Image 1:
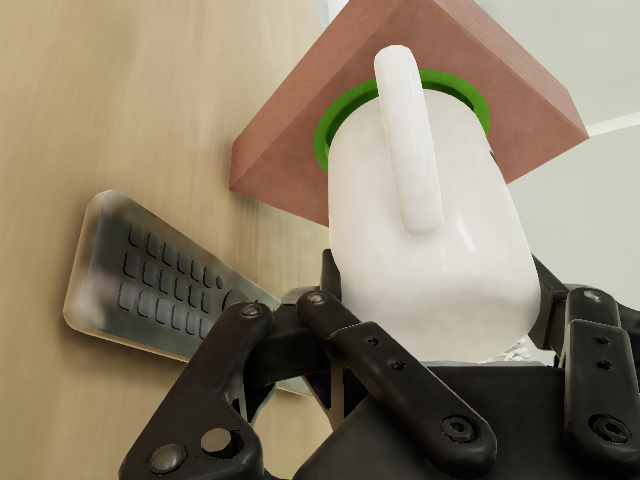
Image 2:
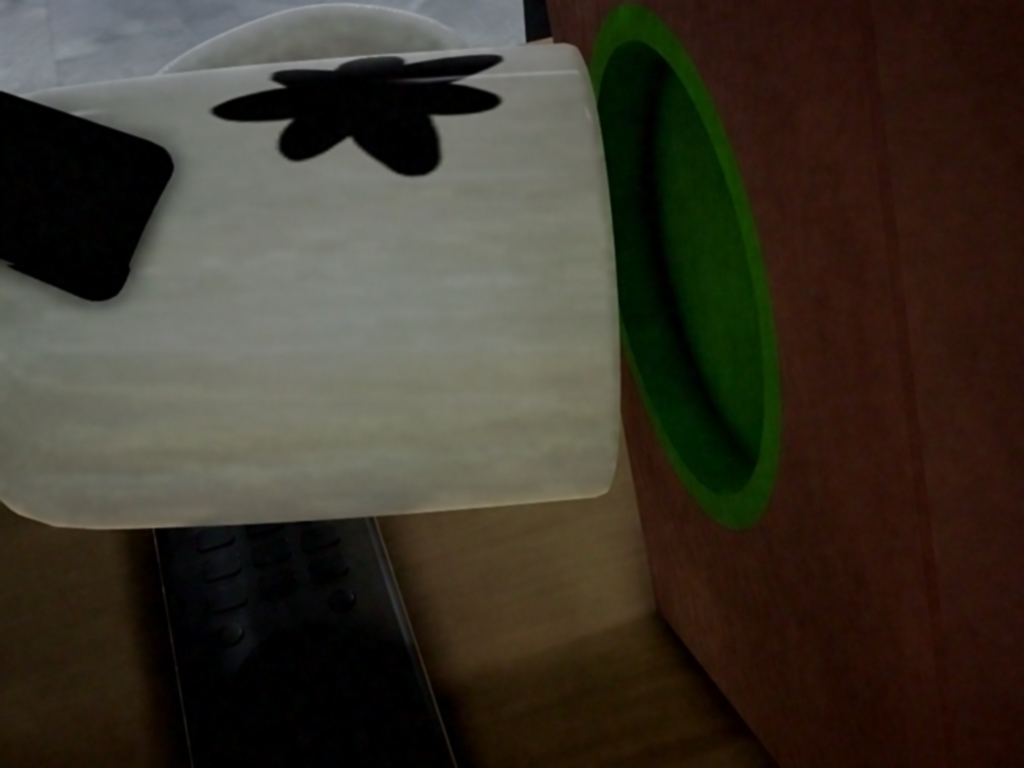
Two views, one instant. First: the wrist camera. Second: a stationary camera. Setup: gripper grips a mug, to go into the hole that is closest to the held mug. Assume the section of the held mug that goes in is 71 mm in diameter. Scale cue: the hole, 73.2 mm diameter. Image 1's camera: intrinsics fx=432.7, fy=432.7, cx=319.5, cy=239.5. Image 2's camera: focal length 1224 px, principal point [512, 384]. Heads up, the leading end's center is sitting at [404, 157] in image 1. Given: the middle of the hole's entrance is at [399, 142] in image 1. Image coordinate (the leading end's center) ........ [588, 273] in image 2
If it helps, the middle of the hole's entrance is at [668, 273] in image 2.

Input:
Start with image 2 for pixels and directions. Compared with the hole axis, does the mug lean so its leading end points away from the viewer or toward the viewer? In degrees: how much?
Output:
toward, 7 degrees

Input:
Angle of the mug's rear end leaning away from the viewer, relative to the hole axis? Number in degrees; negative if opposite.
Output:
7

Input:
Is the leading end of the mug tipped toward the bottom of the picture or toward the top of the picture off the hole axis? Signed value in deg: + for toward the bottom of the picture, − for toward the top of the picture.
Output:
9

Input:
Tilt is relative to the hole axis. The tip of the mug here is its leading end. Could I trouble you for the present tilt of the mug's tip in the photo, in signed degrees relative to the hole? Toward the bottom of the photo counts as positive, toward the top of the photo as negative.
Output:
+9°

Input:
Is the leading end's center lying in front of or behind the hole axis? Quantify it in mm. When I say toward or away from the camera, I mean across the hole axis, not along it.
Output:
behind, 1 mm

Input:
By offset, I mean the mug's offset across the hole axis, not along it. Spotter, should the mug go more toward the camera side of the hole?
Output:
Yes
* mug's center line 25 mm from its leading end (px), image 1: [411, 194]
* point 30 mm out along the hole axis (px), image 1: [408, 192]
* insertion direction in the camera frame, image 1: [-0.03, -0.86, 0.50]
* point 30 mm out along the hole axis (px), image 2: [487, 316]
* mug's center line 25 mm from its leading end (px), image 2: [431, 285]
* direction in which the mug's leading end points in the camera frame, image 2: [1.00, -0.08, 0.04]
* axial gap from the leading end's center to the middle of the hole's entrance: 12 mm
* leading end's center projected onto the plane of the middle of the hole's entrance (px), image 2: [661, 255]
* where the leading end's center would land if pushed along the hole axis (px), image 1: [401, 137]
